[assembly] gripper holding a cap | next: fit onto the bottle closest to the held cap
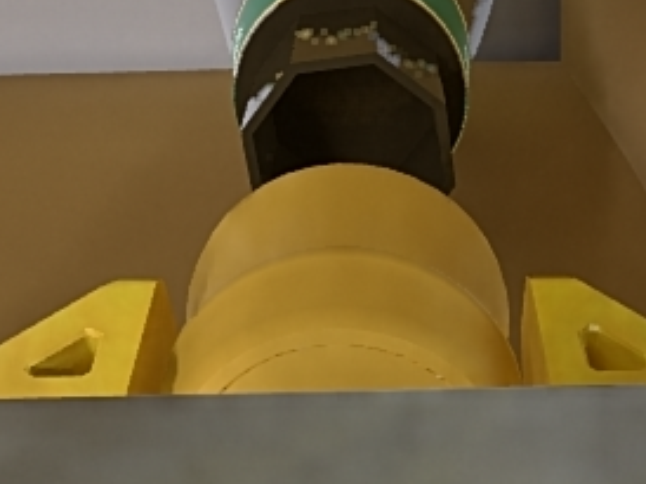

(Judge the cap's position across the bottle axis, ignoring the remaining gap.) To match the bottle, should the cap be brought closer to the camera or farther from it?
Closer
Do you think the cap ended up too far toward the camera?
No
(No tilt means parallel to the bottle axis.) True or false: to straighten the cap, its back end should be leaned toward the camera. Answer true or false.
true
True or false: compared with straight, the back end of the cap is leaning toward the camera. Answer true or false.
false
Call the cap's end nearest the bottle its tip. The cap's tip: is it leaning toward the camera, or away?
toward
